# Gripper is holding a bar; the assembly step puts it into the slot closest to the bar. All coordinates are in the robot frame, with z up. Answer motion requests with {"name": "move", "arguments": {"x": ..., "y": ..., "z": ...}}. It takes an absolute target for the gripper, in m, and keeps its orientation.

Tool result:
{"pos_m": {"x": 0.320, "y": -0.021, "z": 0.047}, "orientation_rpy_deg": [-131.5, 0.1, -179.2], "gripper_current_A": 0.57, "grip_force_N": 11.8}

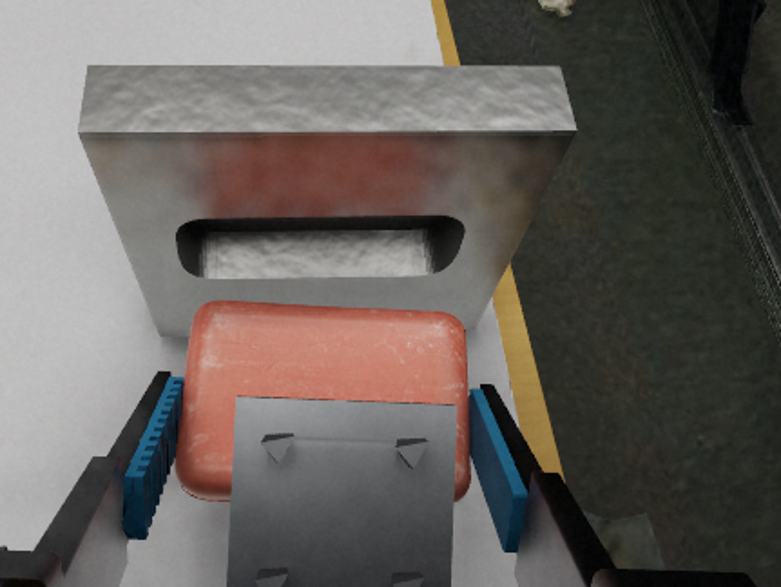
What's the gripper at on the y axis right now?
-0.021
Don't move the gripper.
{"name": "move", "arguments": {"x": 0.320, "y": -0.021, "z": 0.047}}
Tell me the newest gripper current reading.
0.57 A
